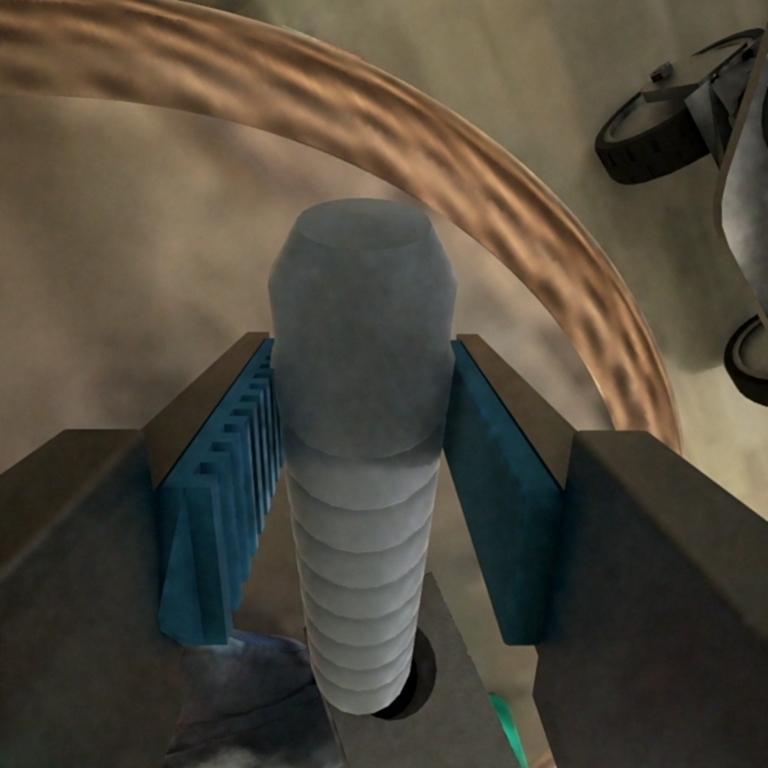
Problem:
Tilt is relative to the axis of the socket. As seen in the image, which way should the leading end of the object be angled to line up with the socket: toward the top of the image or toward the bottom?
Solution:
top
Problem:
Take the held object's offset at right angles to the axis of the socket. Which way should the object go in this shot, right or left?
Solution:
It should go right.
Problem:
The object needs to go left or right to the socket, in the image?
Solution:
Right
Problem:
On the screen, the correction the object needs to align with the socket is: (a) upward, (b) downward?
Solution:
(a) upward
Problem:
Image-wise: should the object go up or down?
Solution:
Up
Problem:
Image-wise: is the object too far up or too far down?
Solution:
Too far down
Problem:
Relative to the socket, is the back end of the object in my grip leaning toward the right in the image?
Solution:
No
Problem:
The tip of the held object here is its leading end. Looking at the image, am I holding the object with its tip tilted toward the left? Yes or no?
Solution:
No
